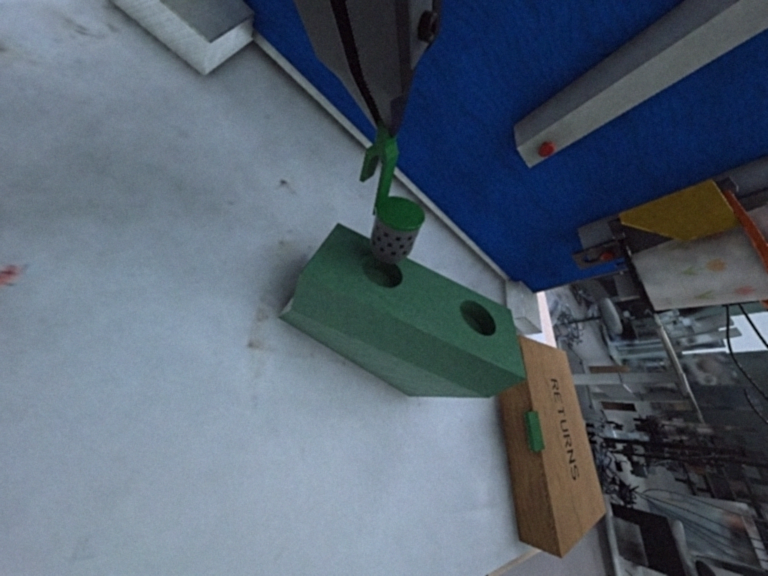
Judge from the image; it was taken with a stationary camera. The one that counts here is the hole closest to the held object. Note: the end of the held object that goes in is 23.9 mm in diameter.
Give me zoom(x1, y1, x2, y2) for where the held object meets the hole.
zoom(320, 80, 610, 370)
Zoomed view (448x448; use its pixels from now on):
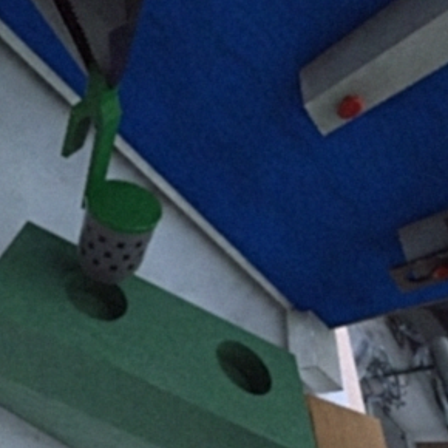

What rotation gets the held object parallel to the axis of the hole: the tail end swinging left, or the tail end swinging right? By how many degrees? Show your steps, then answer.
Leading end at [106, 264]
50 mm back along its center line: [145, 133]
If it were straight, that would be at [178, 136]
The difference has a component of 29.5 px left
At about 3.6 px/mm, that's 29.5 / 3.6 = 8.2 mm
Its tail end leans asin(8.2 / 50) = 9° that way, so its leading end points right
=> Right, 9°

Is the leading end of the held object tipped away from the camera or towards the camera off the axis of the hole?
Away

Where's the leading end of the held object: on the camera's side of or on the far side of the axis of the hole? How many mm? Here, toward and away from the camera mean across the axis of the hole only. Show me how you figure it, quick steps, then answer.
Leading end at [106, 264], hole at [96, 294]
Gap along the axis ≈ 9.8 mm
Pushed straight in, it lands at [96, 282]
Its miss has a component of 10.1 px away from the camera
Scale that way ≈ 1.61 px/mm
Offset = 10.1 / 1.61 = 6.3 mm
=> Far side, 6.3 mm

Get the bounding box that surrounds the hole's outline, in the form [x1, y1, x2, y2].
[63, 269, 127, 321]

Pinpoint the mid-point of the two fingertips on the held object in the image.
[109, 84]

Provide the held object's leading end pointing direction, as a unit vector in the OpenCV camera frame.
[-0.19, 0.60, 0.78]

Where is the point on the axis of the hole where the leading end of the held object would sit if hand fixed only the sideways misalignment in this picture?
[107, 275]
